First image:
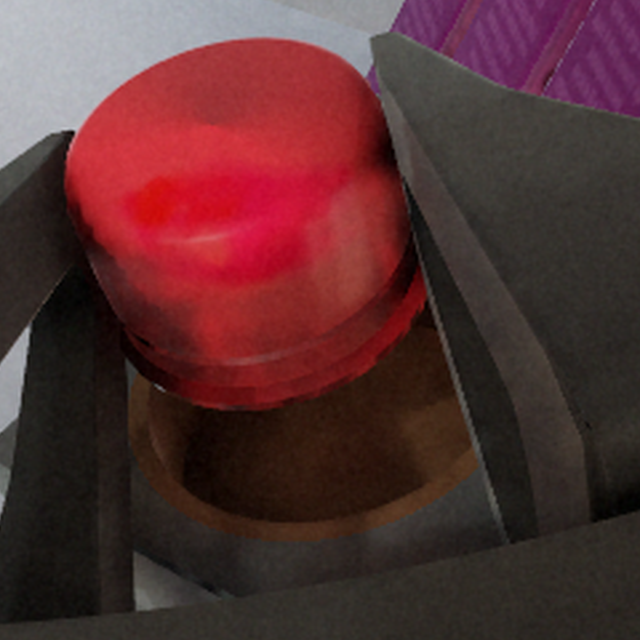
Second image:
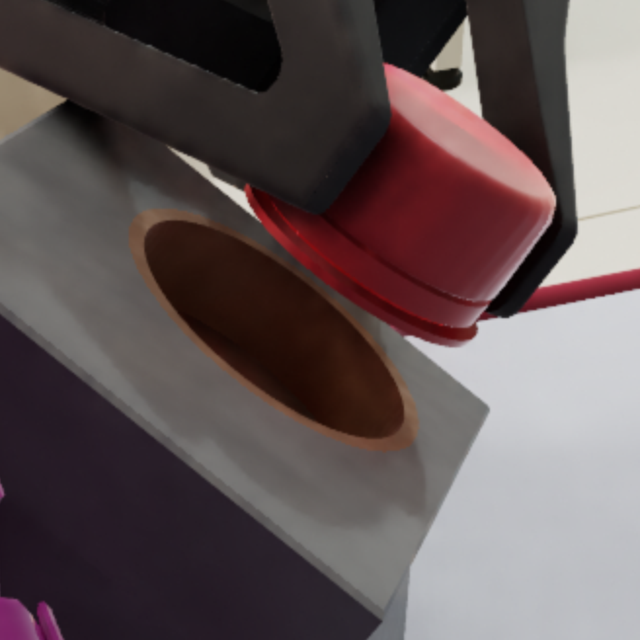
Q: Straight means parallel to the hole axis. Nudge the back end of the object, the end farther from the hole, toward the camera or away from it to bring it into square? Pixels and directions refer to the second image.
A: Toward the camera
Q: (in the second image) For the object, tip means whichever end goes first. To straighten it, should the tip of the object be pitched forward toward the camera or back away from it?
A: The tip should be pitched back away from the camera.
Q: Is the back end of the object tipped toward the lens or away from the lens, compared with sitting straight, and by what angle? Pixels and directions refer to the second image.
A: Away from the lens, 3°
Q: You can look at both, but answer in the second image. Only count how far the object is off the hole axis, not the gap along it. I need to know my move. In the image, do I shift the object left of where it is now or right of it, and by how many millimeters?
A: Left of it, 2.8 mm
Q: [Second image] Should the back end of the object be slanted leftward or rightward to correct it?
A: It should be slanted rightward.
